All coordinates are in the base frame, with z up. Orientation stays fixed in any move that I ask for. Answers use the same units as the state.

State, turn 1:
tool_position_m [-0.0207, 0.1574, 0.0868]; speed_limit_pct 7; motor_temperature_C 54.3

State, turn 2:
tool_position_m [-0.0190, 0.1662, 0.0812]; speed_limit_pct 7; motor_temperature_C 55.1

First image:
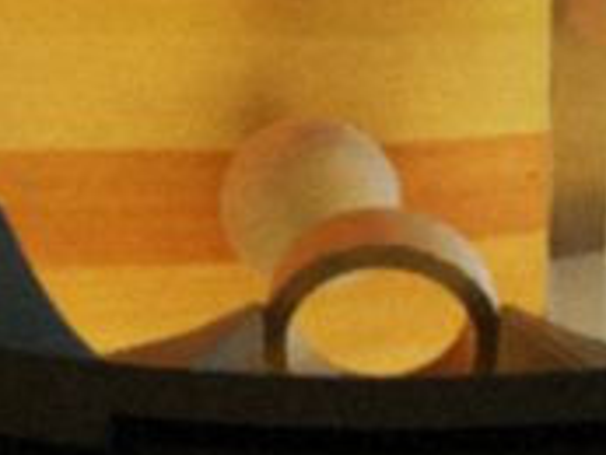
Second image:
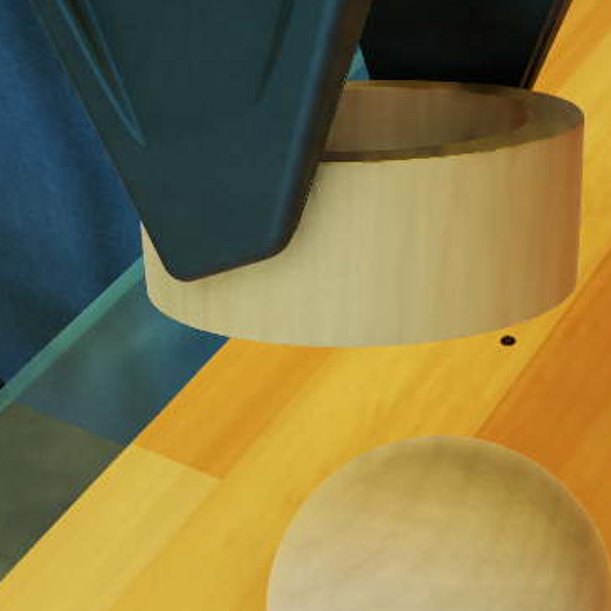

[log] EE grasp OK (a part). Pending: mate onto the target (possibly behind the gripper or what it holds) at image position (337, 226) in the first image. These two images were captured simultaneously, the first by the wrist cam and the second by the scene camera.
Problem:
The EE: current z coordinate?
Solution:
0.0812

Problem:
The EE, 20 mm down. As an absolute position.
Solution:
[-0.0190, 0.1662, 0.0612]
